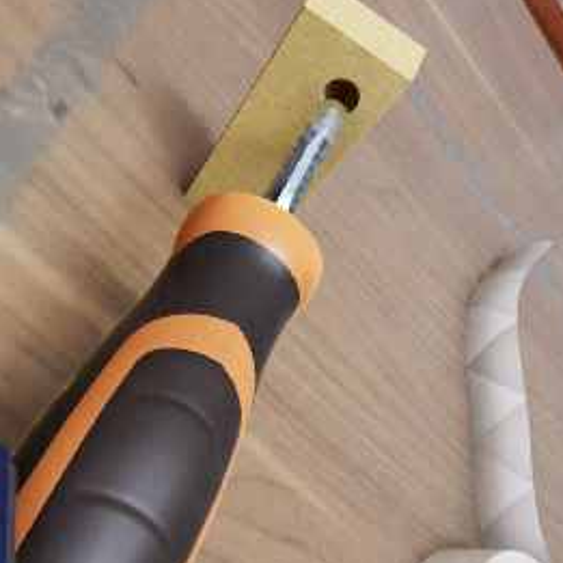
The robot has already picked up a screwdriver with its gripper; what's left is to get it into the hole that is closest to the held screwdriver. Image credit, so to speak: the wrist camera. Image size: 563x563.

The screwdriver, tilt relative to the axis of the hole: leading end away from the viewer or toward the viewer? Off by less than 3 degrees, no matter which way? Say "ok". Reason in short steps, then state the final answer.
Leading end at (331, 113)
50 mm back along its center line: (252, 247)
If it were straight, that would be at (265, 226)
The difference has a component of 27.0 px away from the viewer
At about 3.52 px/mm, that's 27.0 / 3.52 = 7.7 mm
Its back end leans asin(7.7 / 50) = 9° that way, so its leading end points toward the viewer
=> Toward

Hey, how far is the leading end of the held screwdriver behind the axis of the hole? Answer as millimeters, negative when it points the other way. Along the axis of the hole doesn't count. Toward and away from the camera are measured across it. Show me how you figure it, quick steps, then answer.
Leading end at (331, 113), hole at (340, 97)
Gap along the axis ≈ 5.2 mm
Pushed straight in, it lands at (336, 103)
Its miss has a component of 7.4 px away from the viewer
Scale that way ≈ 3.71 px/mm
Offset = 7.4 / 3.71 = 2.0 mm
=> 2.0
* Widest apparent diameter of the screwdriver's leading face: 33 px
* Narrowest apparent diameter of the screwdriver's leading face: 27 px
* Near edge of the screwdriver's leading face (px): (338, 100)
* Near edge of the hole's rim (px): (349, 80)
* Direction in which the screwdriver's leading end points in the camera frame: [0.49, -0.75, 0.44]
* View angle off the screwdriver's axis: 39 degrees
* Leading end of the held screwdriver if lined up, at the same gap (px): (334, 106)
